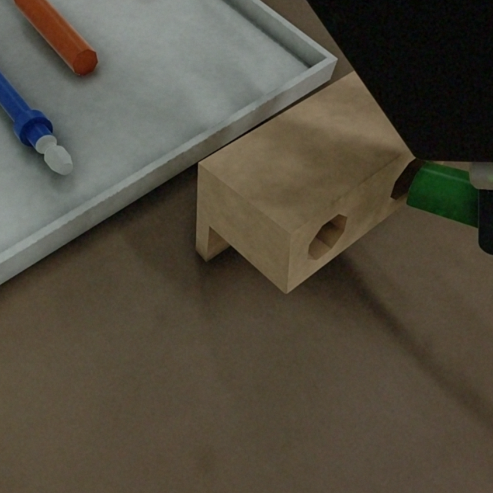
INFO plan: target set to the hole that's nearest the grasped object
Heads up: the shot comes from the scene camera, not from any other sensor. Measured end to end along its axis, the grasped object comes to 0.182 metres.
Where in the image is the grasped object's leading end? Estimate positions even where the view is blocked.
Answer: (417, 184)
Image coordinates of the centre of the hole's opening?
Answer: (408, 177)
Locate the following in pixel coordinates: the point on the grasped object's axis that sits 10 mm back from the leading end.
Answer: (451, 194)
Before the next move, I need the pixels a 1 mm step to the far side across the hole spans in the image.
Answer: 1.1
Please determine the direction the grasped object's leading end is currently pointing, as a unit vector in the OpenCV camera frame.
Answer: [-0.71, -0.41, 0.58]
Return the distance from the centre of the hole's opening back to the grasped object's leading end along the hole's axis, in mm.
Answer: 2.2
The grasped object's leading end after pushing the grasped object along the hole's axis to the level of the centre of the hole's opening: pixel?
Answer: (411, 181)
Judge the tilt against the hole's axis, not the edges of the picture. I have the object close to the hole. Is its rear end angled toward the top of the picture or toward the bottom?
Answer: Top
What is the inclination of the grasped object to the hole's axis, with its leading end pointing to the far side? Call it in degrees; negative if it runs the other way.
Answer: -3.1
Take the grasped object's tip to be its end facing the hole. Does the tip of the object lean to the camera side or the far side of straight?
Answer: It leans to the camera side, by 3.1°.
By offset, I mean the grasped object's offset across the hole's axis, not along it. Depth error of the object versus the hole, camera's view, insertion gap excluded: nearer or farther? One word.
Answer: farther
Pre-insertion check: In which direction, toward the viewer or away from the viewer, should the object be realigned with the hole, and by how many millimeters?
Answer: Toward the viewer, 3.9 mm
